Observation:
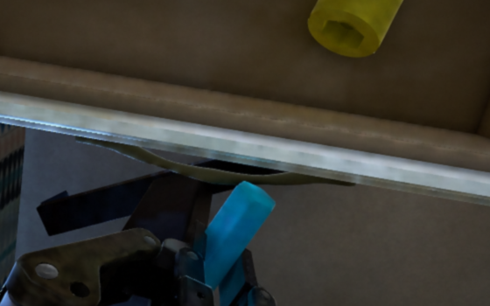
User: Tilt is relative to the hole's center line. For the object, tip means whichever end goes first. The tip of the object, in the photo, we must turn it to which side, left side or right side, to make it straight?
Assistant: left
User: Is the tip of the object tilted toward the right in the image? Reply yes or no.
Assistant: yes
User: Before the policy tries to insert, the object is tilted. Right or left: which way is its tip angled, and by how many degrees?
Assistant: Right, 7 degrees
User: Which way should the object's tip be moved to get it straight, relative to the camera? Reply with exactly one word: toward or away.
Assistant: away
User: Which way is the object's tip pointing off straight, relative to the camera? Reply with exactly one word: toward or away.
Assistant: toward
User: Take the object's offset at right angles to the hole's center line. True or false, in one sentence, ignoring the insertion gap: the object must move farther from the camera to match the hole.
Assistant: True, it must move farther from the camera.
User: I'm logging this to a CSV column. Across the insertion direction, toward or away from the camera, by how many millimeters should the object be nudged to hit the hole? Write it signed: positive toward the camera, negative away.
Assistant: -2.6
